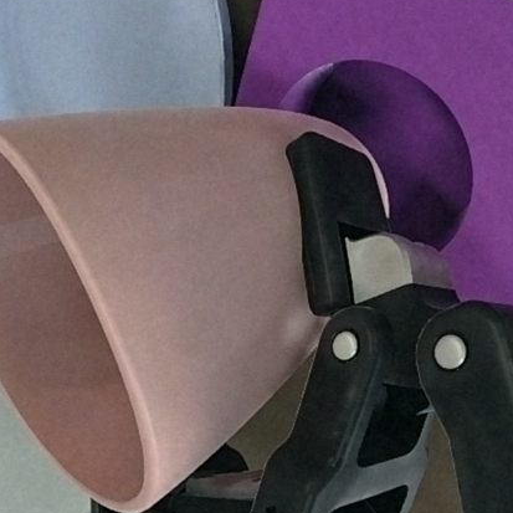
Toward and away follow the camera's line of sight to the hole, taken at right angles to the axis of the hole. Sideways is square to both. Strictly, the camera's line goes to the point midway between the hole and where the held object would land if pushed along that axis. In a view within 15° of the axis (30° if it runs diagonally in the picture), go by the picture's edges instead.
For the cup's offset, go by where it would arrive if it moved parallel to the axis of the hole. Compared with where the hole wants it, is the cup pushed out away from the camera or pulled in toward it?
Pushed out
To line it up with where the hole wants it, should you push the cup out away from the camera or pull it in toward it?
Pull in
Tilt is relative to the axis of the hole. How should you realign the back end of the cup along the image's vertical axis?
Tilt it down
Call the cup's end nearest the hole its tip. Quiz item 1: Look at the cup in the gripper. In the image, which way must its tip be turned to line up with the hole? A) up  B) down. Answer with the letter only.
A
